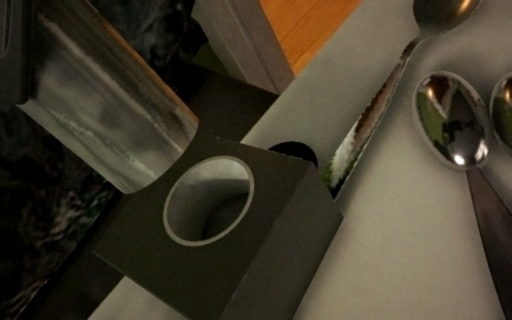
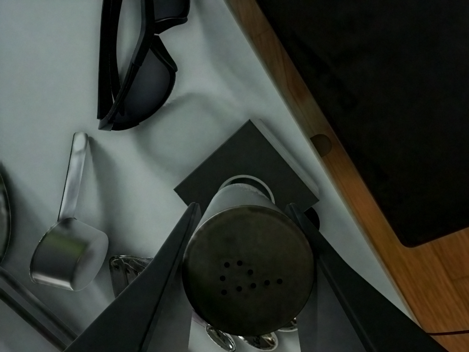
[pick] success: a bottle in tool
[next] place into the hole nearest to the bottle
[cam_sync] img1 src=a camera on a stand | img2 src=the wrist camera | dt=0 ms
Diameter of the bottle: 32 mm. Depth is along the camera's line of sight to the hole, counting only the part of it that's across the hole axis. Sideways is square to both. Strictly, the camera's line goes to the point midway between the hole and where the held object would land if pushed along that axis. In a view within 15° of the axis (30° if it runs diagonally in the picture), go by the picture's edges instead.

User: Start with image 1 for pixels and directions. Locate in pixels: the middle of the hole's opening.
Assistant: (207, 197)
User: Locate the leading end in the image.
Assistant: (158, 152)
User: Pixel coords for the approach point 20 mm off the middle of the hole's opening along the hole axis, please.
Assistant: (174, 165)
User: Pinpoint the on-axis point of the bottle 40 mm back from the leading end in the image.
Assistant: (50, 50)
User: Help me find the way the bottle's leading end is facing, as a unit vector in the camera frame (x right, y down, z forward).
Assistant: [0.59, 0.65, 0.48]
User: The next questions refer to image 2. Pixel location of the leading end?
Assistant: (239, 215)
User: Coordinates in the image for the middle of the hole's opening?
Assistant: (244, 204)
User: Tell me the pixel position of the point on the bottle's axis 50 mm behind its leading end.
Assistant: (243, 240)
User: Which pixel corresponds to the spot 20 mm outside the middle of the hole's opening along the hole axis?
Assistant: (236, 215)
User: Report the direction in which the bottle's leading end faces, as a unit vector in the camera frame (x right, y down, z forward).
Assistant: [-0.01, -0.04, 1.00]
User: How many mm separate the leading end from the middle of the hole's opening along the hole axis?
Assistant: 25.2 mm
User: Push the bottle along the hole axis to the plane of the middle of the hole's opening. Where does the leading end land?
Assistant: (249, 201)
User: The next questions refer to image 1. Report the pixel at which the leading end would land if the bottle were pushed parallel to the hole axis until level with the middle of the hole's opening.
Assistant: (200, 194)
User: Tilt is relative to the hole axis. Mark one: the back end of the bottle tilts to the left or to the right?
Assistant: left
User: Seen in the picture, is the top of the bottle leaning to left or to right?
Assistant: left
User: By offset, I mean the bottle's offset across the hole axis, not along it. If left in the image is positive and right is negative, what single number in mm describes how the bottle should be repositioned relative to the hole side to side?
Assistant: -0.7 mm
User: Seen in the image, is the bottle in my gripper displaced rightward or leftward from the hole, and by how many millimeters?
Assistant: Leftward, 0.7 mm
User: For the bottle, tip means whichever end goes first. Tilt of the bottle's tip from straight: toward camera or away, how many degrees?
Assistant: Toward, 17.3°
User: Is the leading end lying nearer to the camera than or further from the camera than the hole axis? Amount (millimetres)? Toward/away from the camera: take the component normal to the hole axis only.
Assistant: further, 3.7 mm
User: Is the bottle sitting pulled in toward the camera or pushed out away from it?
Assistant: Pushed out away from the camera, 3.7 mm.
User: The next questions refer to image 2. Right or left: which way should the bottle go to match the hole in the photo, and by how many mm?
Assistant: Left, 3.0 mm
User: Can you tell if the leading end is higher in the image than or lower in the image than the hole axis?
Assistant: higher
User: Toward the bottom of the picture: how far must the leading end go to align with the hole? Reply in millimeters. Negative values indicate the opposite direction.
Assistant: 2.2
